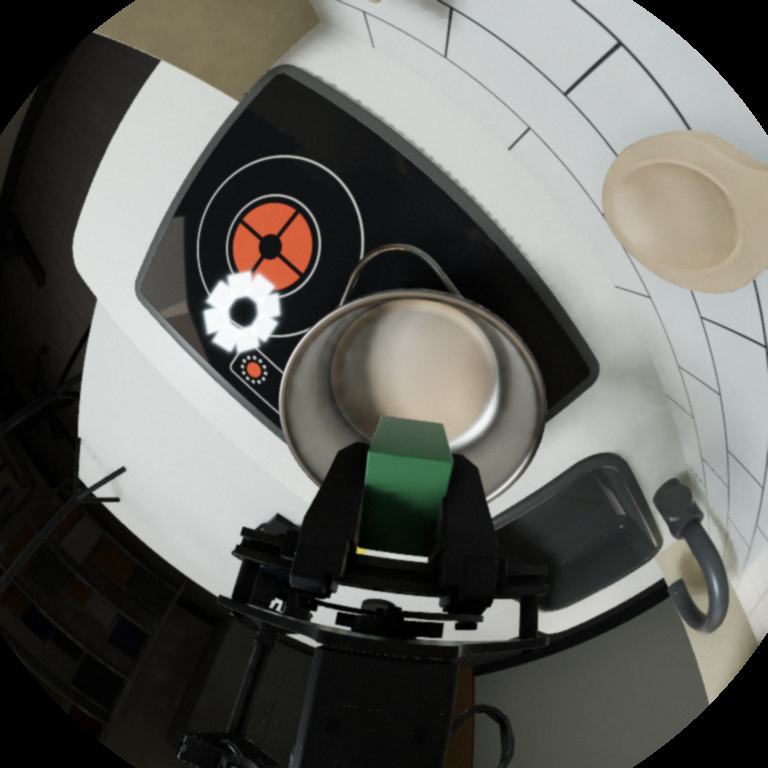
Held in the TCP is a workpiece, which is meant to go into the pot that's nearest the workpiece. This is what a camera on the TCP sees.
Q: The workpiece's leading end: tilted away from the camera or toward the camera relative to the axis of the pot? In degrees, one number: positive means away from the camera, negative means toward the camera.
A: 14
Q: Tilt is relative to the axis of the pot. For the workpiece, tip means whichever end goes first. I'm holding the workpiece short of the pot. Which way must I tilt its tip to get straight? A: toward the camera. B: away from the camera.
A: A
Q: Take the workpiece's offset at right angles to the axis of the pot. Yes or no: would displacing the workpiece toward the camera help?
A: Yes
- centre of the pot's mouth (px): x=410, y=432
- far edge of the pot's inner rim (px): x=401, y=519
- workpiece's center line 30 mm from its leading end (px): x=403, y=498
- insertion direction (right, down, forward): [0.12, -0.42, 0.90]
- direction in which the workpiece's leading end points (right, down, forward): [0.10, -0.18, 0.98]
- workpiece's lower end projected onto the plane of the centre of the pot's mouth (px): x=407, y=447
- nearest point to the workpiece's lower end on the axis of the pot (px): x=409, y=445
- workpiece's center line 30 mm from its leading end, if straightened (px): x=400, y=514
